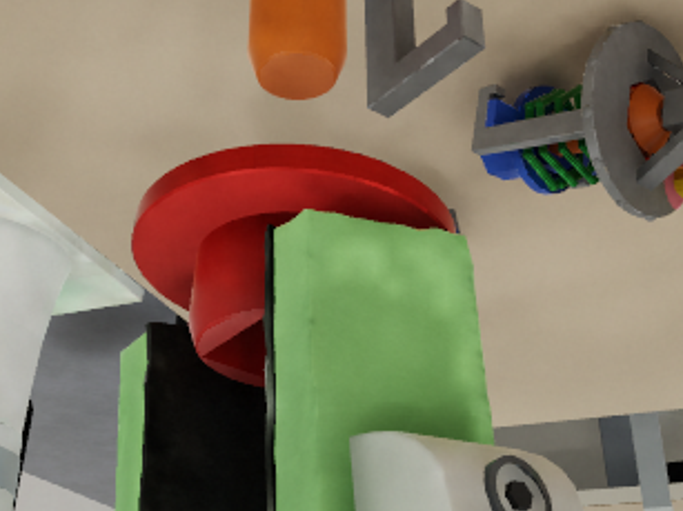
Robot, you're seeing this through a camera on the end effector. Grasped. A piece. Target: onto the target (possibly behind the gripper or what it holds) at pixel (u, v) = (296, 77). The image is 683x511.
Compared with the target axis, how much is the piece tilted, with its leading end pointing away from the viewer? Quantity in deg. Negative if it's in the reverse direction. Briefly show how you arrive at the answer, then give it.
Leading end at [295, 238]
10 mm back along its center line: [291, 308]
If it were straight, that would be at [294, 311]
The difference has a component of 2.4 px toward the viewer
At about 3.33 px/mm, that's 2.4 / 3.33 = 0.7 mm
Its tail end leans asin(0.7 / 10) = 4° that way, so its leading end points away from the viewer
Answer: 4
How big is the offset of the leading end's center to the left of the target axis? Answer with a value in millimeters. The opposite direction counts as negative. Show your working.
Leading end at [295, 238], target at [296, 77]
Gap along the axis ≈ 25.1 mm
Pushed straight on, it lands at [298, 78]
Its miss has a component of 2.3 px to the right
Scale that way ≈ 7.22 px/mm
Offset = 2.3 / 7.22 = 0.3 mm
Answer: -0.3
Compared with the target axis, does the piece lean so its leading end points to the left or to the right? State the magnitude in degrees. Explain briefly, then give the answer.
Leading end at [295, 238]
10 mm back along its center line: [291, 308]
If it were straight, that would be at [294, 311]
The difference has a component of 3.3 px to the left
At about 8.32 px/mm, that's 3.3 / 8.32 = 0.4 mm
Its tail end leans asin(0.4 / 10) = 2° that way, so its leading end points to the right
Answer: right, 2°
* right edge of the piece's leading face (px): [454, 246]
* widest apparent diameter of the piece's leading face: 319 px
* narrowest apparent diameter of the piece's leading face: 171 px
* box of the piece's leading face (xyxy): [136, 140, 455, 311]
